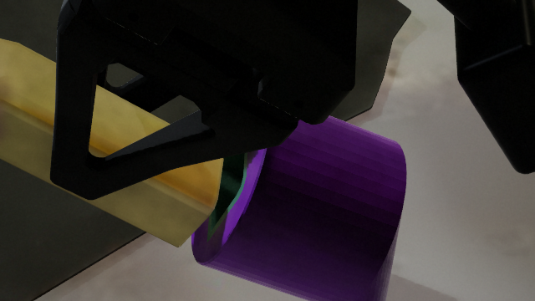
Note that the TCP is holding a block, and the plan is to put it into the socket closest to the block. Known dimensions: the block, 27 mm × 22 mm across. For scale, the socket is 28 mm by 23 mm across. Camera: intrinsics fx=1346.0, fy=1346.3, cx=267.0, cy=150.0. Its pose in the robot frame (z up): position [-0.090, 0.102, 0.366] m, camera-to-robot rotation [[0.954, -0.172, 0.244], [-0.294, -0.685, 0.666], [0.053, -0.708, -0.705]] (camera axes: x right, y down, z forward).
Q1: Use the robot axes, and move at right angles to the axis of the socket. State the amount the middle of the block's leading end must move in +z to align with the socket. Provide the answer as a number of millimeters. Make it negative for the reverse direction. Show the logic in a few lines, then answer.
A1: Move down in the image ≈ -8.9 mm, along [-0.49, -0.57, -0.66]
Move away from the camera ≈ -3.2 mm, along [-0.03, 0.77, -0.64]
z: -8.9 × -0.66 + -3.2 × -0.64 = 7.9 mm
=> 7.9

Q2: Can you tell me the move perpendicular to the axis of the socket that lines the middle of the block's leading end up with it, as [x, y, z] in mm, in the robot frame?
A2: [4.5, 2.7, 7.9]

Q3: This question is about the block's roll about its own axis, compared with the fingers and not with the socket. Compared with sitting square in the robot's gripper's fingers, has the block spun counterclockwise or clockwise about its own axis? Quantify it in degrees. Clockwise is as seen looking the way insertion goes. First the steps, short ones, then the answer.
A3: Across its leading end, its midline runs from (185, 217) to (222, 177)
Square in the fingers, that would run from (185, 218) to (222, 177)
So it's rolled about 1° clockwise
=> 1° clockwise

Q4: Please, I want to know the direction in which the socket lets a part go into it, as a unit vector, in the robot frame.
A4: [0.87, -0.29, -0.39]

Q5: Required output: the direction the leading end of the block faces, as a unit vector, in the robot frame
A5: [0.80, -0.33, -0.51]

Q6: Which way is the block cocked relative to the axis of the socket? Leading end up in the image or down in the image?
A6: down

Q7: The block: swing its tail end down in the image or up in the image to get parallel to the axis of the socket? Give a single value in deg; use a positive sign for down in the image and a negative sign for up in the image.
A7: 8

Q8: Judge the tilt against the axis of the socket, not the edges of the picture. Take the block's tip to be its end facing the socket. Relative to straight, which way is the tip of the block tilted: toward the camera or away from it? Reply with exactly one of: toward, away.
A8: away

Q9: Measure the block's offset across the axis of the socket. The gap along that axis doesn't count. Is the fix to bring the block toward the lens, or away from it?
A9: Toward the lens, 3.2 mm.

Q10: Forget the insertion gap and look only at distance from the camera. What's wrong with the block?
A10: Too far from the camera.
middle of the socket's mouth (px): (228, 176)
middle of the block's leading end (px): (203, 197)
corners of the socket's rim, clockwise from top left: (246, 120), (242, 186), (210, 232), (215, 166)
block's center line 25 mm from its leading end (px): (133, 161)
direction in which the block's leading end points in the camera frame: [0.83, 0.45, 0.33]
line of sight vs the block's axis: 72°
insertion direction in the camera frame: [0.90, 0.33, 0.29]
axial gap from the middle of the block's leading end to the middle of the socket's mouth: 4.3 mm
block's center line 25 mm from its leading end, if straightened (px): (128, 171)
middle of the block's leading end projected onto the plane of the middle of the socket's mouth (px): (216, 202)
